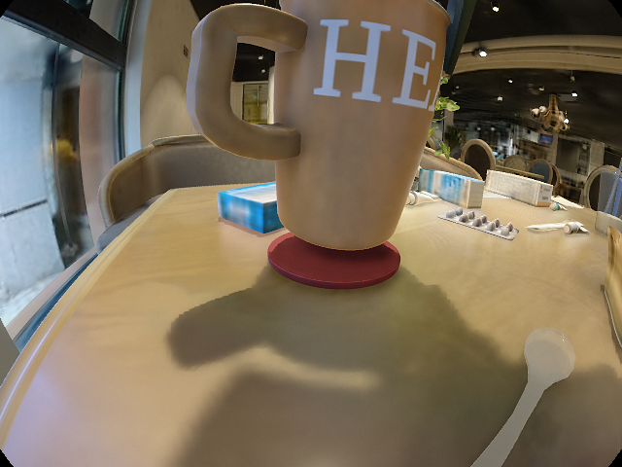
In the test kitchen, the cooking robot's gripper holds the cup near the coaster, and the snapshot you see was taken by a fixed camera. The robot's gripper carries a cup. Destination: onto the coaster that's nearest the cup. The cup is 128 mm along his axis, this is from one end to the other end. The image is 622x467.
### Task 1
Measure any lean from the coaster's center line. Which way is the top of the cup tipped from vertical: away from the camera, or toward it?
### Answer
toward
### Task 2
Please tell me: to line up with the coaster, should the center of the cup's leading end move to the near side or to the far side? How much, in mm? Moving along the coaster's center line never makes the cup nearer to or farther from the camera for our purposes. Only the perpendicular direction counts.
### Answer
Near side, 2 mm
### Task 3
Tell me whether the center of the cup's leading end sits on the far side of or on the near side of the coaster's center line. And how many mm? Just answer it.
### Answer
Far side, 2 mm
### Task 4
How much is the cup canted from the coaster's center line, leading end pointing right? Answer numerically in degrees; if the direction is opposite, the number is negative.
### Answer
-5
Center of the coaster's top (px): (334, 247)
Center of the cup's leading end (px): (336, 217)
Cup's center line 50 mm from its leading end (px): (348, 140)
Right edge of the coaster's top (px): (399, 251)
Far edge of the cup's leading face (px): (338, 195)
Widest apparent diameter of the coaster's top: 134 px
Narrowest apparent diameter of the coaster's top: 54 px
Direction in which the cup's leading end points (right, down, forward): [-0.09, 0.85, 0.52]
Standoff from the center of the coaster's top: 20 mm
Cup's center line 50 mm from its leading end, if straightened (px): (340, 138)
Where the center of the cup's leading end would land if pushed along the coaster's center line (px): (335, 246)
